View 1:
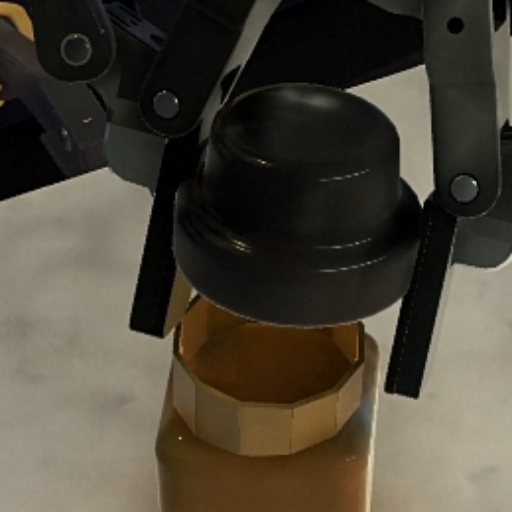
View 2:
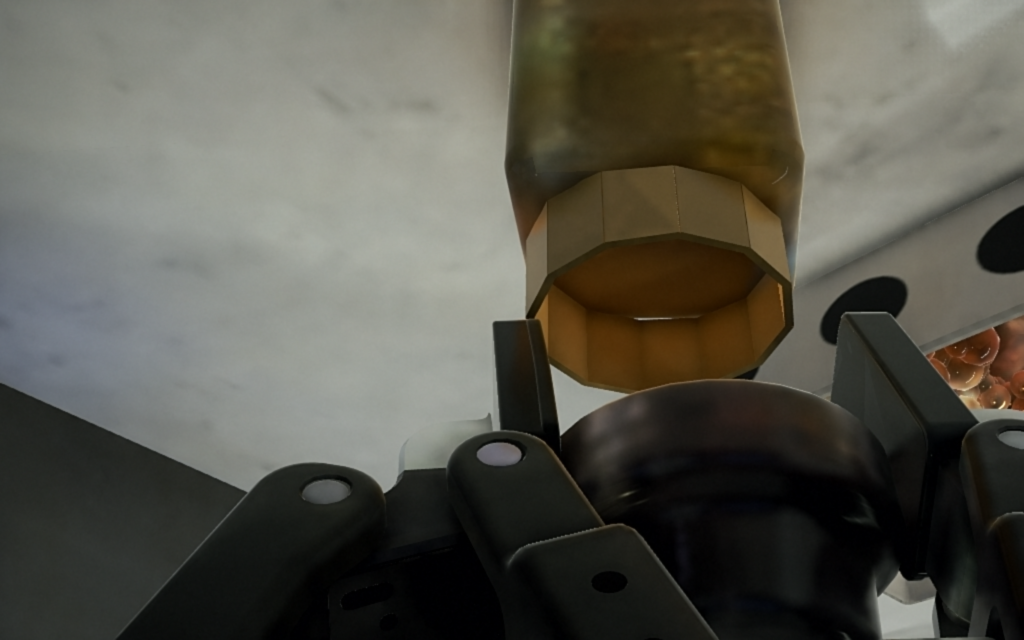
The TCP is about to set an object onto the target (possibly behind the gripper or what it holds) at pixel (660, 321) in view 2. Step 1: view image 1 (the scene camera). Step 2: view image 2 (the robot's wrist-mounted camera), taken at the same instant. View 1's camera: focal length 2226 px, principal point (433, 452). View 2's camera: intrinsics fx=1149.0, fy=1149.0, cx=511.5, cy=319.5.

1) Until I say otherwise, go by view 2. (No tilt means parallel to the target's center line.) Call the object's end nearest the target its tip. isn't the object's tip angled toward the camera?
no
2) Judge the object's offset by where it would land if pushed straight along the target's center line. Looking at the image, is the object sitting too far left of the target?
No
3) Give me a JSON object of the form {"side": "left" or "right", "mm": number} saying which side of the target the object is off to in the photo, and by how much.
{"side": "right", "mm": 5}
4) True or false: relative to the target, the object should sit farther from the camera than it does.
False
